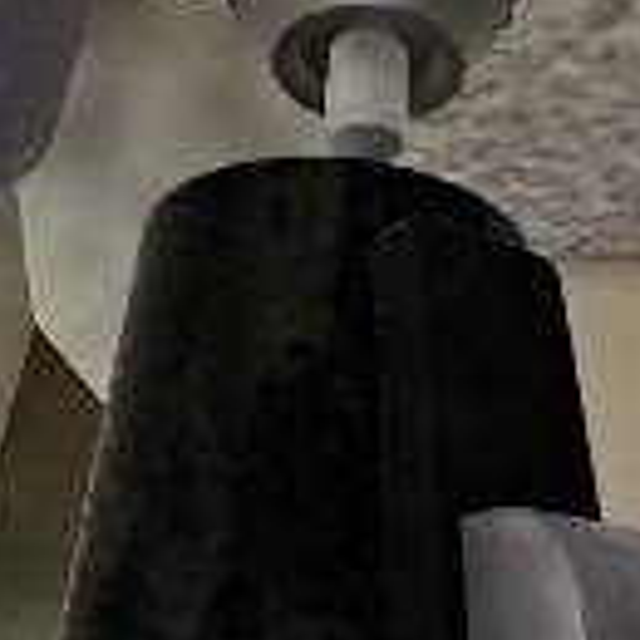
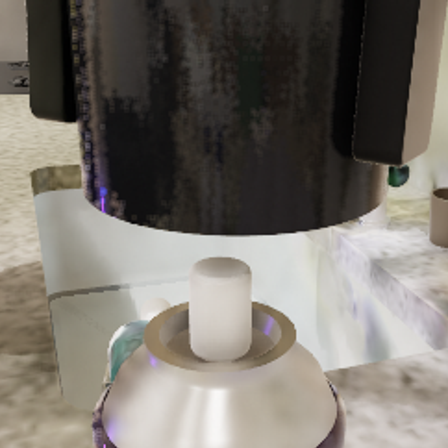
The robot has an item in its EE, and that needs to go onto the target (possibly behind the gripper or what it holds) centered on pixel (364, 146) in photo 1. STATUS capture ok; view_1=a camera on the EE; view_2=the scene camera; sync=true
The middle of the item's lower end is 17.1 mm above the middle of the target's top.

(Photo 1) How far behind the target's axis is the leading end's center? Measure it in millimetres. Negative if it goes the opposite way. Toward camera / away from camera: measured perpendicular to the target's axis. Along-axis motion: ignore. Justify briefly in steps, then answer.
Photo 1: leading end at (334, 265), target at (364, 146)
Photo 2: leading end at (236, 183), target at (219, 266)
Let g be the gap along the axis, d the offset away from photo 1's camera, and s the offset to the right in photo 1
s ≈ -3.3 mm
In photo 1 it looks 15.6 mm out along the axis: 0.83 g + 0.55 d + 0.01 s = 15.6
In photo 2 it looks 3.1 mm across the axis (right is positive): 0.99 d - 0.16 s = 3.1
Solving: g = 17.1 mm, d = 2.6 mm
=> 2.6
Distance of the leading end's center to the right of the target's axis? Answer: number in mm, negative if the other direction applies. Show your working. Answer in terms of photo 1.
Leading end at (334, 265), target at (364, 146)
Gap along the axis ≈ 17.1 mm
Pushed straight on, it lands at (340, 154)
Its miss has a component of 23.1 px to the left
Scale that way ≈ 6.91 px/mm
Offset = 23.1 / 6.91 = 3.3 mm
=> -3.3
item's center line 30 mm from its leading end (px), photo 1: (318, 522)
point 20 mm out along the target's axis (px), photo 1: (359, 279)
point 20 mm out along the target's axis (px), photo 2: (219, 162)
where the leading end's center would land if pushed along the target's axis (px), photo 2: (236, 272)
